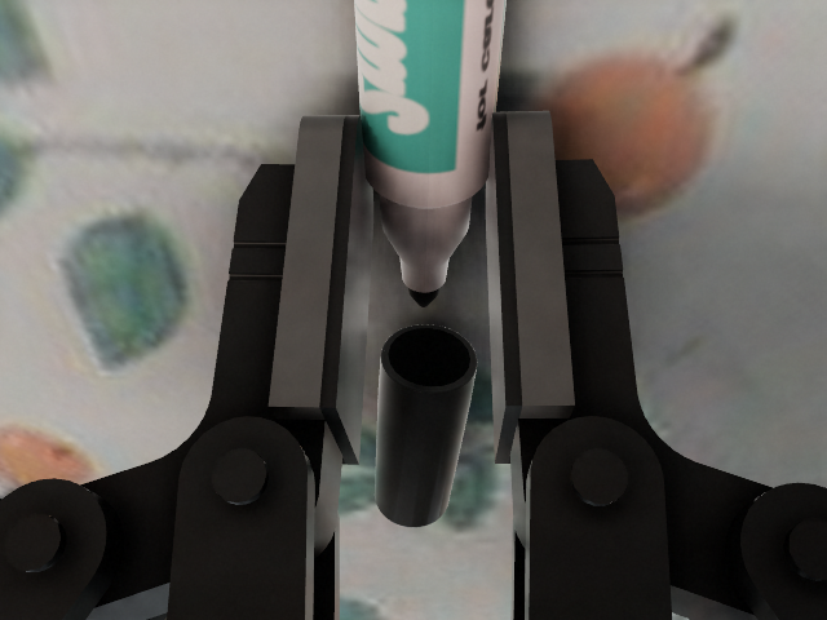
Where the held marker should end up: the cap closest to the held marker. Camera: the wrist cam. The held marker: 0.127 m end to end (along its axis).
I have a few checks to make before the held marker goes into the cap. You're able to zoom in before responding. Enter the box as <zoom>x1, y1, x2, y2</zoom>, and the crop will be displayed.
<zoom>210, 170, 520, 480</zoom>
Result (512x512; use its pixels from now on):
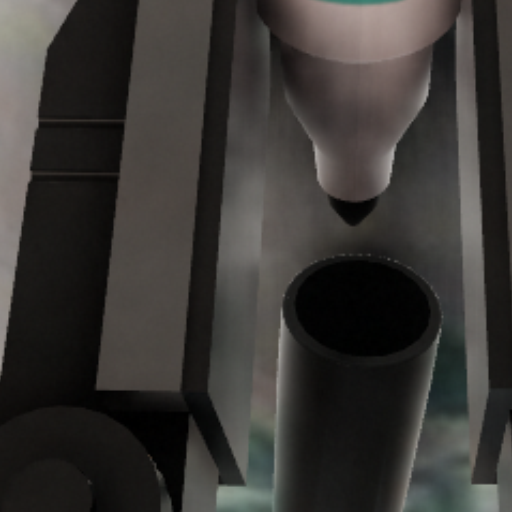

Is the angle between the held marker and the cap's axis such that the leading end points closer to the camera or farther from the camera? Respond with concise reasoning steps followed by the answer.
If it were straight, the held marker would be seen about 49° from end-on
It's seen about 41° from end-on
Its tail end leans 49 - 41 = 8° closer to the camera, so its leading end points farther from the camera
Answer: farther

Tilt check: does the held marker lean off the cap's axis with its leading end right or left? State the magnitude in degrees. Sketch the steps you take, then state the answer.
Leading end at (352, 219)
20 mm back along its center line: (356, 56)
If it were straight, that would be at (373, 37)
The difference has a component of 14.2 px left
At about 12.31 px/mm, that's 14.2 / 12.31 = 1.2 mm
Its tail end leans asin(1.2 / 20) = 3° that way, so its leading end points right
Answer: right, 3°

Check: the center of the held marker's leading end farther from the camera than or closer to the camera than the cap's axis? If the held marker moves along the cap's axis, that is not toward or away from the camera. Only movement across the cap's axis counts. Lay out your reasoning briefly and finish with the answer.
Leading end at (352, 219), cap at (362, 306)
Gap along the axis ≈ 8.7 mm
Pushed straight in, it lands at (345, 287)
Its miss has a component of 17.5 px farther from the camera
Scale that way ≈ 7.34 px/mm
Offset = 17.5 / 7.34 = 2.4 mm
Answer: farther
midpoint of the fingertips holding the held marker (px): (357, 55)
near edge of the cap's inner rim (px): (357, 356)
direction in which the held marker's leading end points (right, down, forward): [-0.01, 0.65, 0.76]
